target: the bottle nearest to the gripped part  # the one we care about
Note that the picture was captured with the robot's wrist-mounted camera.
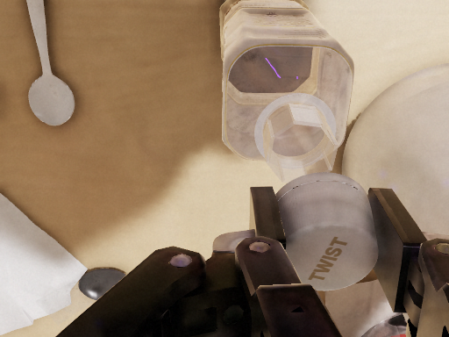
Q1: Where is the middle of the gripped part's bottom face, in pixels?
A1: (318, 210)
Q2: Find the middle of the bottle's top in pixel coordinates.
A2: (301, 154)
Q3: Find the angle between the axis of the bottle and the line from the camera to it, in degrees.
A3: 26 degrees
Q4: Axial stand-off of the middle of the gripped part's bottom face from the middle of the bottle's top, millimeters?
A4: 26.6 mm
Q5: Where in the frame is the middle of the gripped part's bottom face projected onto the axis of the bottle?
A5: (313, 189)
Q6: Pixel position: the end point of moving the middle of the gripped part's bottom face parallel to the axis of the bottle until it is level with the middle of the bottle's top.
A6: (307, 173)
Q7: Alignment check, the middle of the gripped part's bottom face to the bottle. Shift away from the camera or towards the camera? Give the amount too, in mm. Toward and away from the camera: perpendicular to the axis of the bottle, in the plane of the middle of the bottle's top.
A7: towards, 8.3 mm
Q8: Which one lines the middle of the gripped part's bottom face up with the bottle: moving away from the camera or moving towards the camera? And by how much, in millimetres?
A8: towards, 8.3 mm
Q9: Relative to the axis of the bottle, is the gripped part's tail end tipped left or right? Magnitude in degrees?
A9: left, 5 degrees
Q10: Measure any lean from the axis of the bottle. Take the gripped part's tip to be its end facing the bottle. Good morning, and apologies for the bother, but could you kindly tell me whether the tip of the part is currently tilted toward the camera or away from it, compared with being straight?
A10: Toward
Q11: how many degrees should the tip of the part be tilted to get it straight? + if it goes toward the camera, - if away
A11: -11°
